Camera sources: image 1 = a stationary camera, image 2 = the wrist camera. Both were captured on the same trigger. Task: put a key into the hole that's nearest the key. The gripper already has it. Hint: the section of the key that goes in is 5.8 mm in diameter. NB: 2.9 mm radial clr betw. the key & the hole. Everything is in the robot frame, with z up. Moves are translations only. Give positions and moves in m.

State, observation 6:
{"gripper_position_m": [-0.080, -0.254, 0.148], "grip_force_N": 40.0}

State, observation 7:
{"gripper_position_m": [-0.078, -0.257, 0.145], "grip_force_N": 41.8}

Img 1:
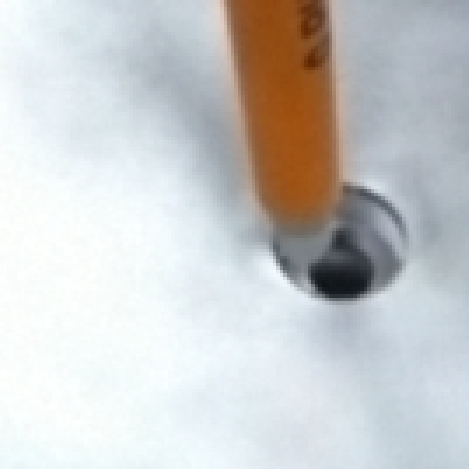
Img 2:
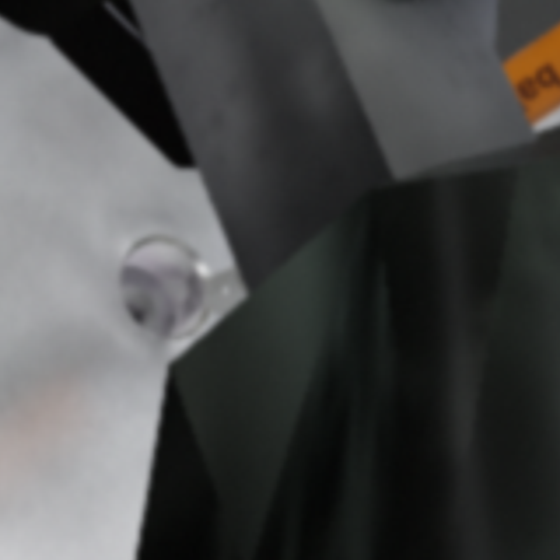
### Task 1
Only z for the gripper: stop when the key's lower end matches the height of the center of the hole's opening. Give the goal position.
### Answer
[-0.078, -0.257, 0.140]
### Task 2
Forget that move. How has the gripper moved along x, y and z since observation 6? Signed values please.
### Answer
[0.002, -0.003, -0.003]
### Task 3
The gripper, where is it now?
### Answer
[-0.078, -0.257, 0.145]
